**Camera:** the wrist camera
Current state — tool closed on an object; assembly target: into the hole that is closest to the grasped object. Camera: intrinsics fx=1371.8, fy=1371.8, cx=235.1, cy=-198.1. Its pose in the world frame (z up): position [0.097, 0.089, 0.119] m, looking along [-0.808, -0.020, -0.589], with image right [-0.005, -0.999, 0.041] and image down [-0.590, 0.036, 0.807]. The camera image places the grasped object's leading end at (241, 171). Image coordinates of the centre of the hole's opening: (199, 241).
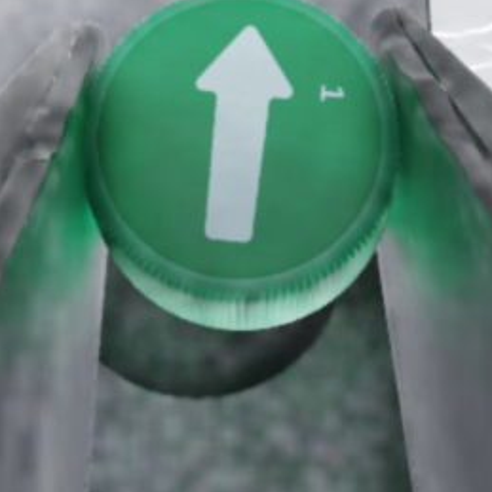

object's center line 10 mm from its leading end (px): (240, 141)
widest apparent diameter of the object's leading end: 303 px
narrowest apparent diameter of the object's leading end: 300 px
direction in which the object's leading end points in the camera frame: [0.02, 0.51, 0.86]
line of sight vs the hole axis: 19°
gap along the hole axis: 1.9 cm
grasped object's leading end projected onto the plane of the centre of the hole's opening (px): (245, 236)
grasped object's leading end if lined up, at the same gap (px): (190, 176)
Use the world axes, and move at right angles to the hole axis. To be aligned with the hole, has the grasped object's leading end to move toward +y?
yes
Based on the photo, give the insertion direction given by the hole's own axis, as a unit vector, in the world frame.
[-1.00, -0.02, 0.00]
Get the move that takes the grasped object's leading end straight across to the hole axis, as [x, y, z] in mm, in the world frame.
[-0.1, 5.1, 0.3]
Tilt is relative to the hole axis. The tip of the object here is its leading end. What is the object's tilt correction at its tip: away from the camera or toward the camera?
The tip needs 5° toward the camera.
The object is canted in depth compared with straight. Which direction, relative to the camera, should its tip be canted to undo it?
Toward the camera
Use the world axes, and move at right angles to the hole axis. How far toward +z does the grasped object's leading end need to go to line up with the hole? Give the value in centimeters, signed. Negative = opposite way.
0.0
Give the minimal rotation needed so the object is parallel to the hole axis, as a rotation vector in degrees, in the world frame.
[0, 5, 0]
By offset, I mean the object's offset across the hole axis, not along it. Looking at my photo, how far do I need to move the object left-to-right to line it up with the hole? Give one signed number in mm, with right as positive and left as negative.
-5 mm
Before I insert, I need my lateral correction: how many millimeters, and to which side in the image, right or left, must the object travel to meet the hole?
5 mm, left
